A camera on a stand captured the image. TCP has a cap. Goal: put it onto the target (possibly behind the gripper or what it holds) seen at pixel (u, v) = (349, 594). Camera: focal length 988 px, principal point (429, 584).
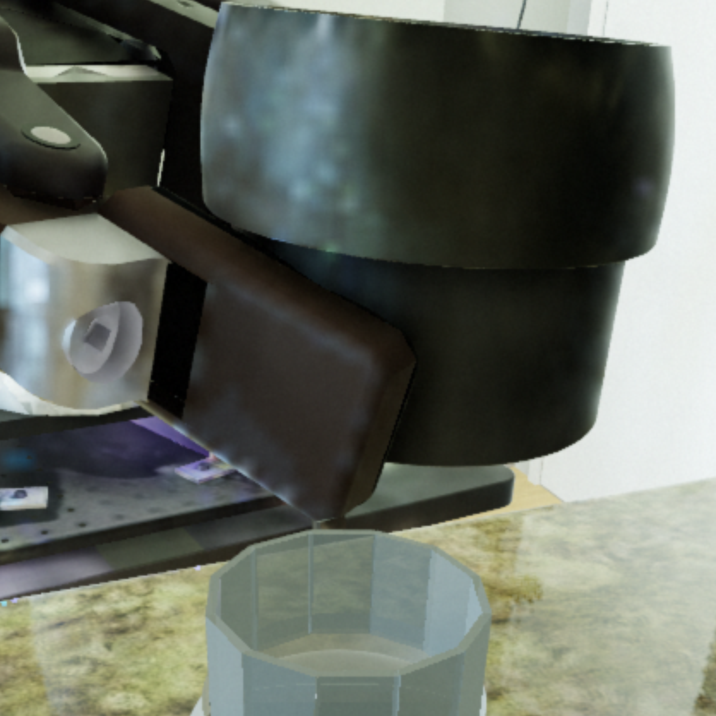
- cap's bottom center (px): (416, 395)
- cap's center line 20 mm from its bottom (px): (429, 236)
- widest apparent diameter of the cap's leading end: 362 px
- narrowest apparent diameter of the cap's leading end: 125 px
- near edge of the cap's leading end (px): (418, 468)
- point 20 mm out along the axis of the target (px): (354, 466)
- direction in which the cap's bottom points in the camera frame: [-0.08, 0.86, 0.50]
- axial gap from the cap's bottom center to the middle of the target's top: 30 mm
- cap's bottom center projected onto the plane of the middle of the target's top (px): (403, 592)
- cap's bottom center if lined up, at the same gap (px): (356, 396)
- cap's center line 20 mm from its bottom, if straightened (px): (427, 236)
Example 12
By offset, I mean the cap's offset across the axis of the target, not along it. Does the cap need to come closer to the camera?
Yes.
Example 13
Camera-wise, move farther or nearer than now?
Nearer
